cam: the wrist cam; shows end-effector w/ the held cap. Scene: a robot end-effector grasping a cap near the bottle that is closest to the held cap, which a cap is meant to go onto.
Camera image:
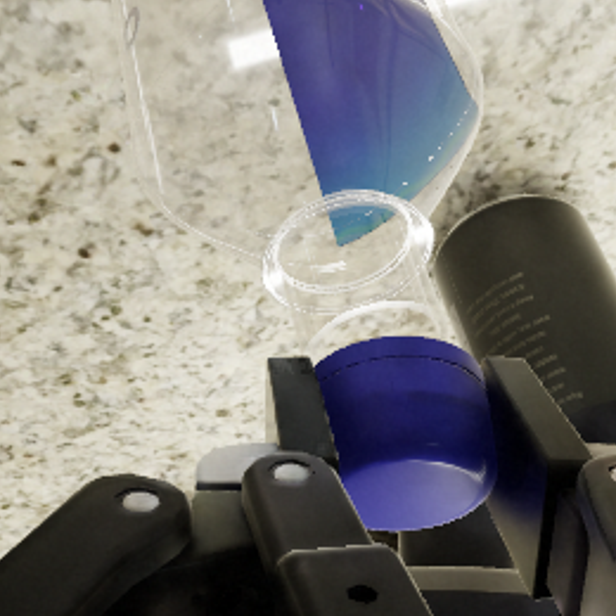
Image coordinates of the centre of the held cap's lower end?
(390,388)
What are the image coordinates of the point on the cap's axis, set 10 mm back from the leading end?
(397,440)
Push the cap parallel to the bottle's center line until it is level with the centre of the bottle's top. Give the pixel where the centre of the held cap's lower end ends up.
(378,347)
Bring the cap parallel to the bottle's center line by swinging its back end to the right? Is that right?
yes
